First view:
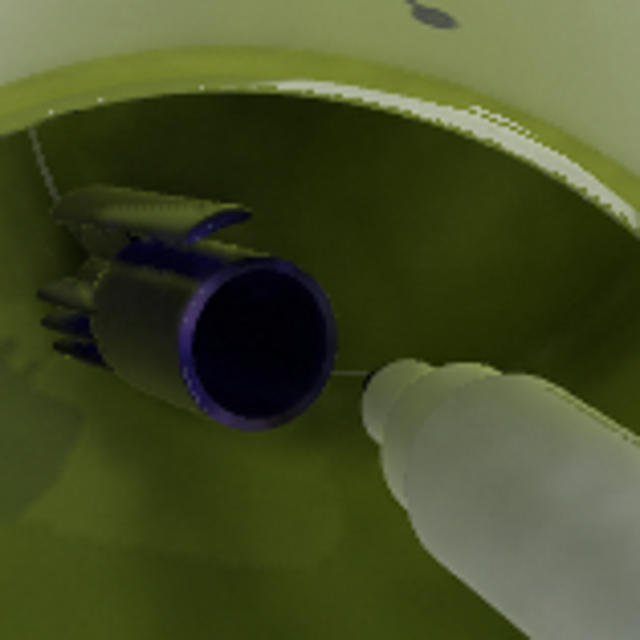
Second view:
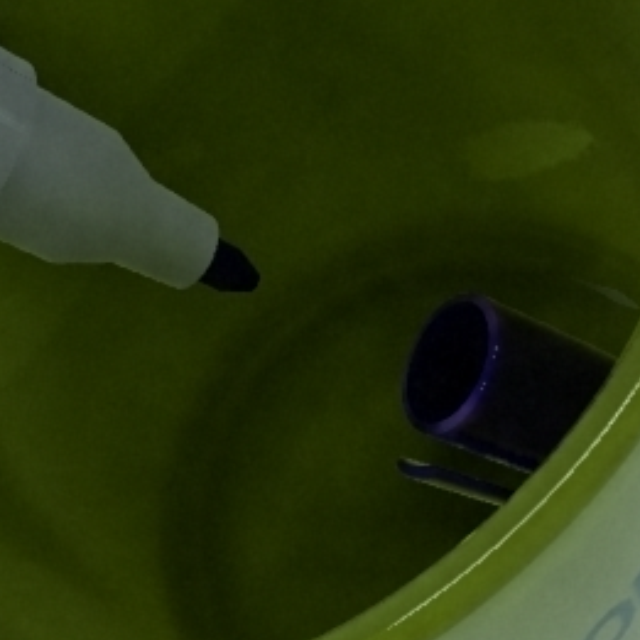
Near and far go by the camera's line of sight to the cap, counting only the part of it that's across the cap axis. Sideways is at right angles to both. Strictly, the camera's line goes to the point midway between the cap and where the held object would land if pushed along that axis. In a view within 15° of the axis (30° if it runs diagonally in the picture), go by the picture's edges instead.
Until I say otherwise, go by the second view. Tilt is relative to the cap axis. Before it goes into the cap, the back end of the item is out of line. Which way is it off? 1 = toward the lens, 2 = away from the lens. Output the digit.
1

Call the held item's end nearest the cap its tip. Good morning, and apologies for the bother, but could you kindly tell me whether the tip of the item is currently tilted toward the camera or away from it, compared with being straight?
Away

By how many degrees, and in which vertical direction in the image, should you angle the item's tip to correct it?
3° up

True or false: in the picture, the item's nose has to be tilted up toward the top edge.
True

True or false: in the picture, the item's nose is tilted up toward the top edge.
False
